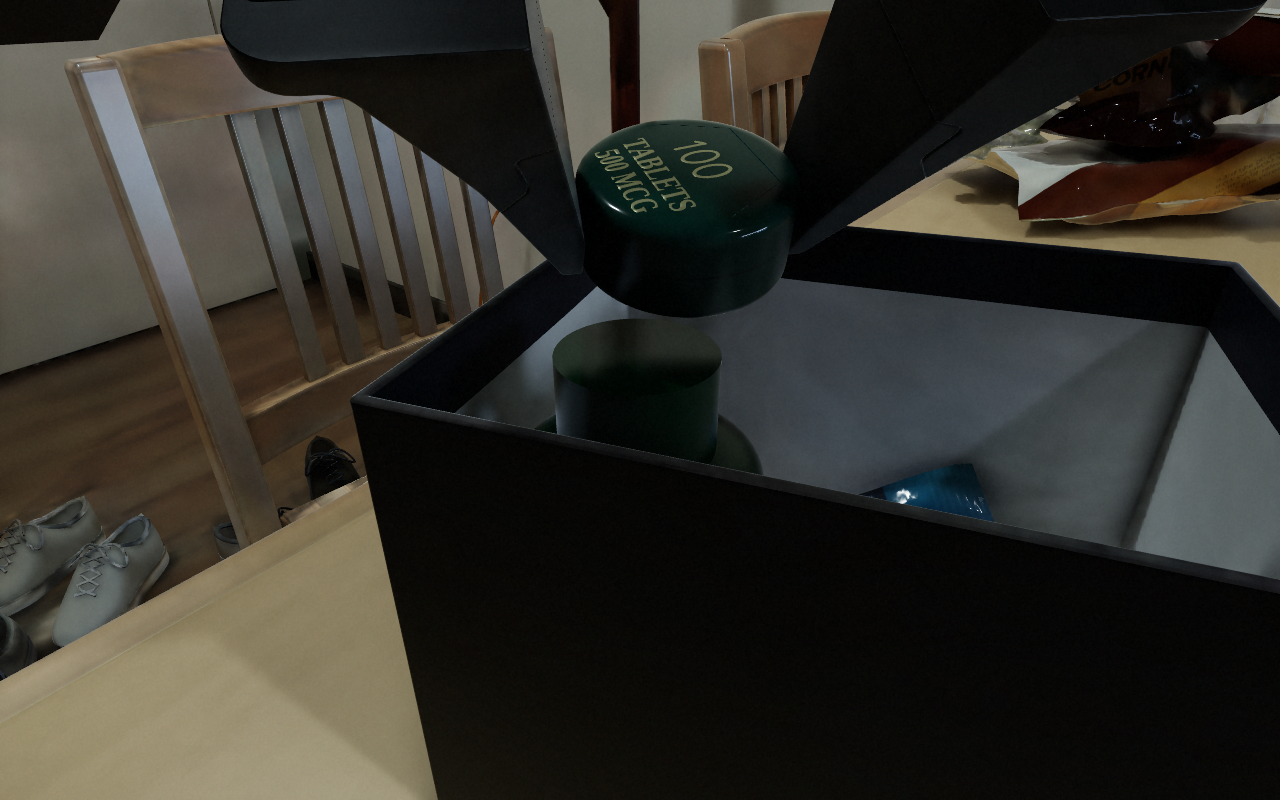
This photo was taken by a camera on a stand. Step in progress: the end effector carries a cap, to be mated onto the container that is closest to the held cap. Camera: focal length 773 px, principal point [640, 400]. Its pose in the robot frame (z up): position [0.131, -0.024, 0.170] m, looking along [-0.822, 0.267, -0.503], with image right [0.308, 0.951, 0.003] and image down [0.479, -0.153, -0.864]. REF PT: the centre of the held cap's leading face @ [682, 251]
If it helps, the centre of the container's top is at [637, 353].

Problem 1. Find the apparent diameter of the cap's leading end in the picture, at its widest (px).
206 px
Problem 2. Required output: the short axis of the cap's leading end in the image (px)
124 px
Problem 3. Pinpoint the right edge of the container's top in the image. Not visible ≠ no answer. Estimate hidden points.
[722, 354]
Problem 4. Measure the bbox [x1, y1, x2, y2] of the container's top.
[552, 318, 721, 395]
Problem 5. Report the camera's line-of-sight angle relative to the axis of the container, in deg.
63°
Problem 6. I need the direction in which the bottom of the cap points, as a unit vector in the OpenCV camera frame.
[-0.01, 0.68, 0.74]
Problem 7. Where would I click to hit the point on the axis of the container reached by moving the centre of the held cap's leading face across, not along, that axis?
[637, 283]
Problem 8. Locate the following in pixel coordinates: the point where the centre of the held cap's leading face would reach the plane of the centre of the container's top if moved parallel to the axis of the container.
[680, 316]
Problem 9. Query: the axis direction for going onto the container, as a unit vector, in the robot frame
[0.00, 0.00, -1.00]
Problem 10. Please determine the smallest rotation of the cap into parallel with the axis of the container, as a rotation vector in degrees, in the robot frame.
[-5, -17, 0]
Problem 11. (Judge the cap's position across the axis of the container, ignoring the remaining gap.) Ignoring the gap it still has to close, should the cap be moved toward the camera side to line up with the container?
Yes
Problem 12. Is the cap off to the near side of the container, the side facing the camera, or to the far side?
far
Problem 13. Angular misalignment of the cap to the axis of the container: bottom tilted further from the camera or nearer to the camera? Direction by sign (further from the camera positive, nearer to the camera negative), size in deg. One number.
17
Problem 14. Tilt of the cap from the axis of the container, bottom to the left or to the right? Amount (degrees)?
Left, 1°
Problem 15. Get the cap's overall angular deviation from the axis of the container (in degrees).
17°
